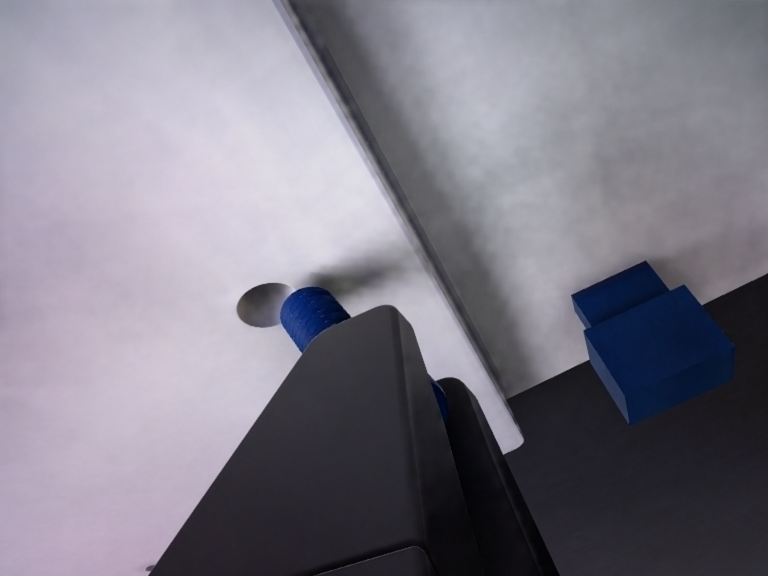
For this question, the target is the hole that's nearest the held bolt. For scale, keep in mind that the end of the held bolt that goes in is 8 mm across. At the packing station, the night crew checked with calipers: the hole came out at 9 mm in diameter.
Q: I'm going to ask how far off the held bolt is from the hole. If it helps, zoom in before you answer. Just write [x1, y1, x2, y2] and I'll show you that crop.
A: [180, 170, 420, 410]
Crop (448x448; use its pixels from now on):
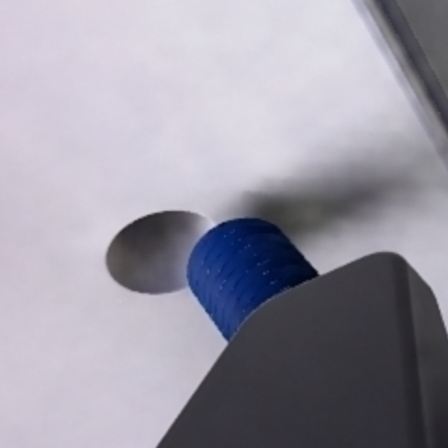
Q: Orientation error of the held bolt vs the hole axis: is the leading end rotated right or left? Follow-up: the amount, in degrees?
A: left, 12 deg
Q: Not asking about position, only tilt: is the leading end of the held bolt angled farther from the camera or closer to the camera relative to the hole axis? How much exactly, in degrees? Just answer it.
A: farther, 15 deg
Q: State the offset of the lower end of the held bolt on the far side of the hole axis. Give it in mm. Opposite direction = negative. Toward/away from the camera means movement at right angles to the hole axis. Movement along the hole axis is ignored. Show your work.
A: Leading end at (236, 261), hole at (166, 254)
Gap along the axis ≈ 3.7 mm
Pushed straight in, it lands at (227, 227)
Its miss has a component of 10.7 px closer to the camera
Scale that way ≈ 8.88 px/mm
Offset = 10.7 / 8.88 = 1.2 mm
Answer: -1.2
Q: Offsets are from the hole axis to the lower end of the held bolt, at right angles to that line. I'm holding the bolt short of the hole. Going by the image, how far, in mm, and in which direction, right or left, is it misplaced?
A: 5.1 mm, right
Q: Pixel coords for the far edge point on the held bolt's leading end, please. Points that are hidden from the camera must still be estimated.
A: (250, 303)
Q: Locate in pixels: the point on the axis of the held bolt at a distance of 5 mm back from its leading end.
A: (261, 292)
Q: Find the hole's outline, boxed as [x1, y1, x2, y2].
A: [107, 212, 223, 294]
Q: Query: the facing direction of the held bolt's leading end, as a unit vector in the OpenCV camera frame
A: [-0.45, -0.43, 0.79]
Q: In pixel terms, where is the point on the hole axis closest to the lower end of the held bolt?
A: (174, 288)
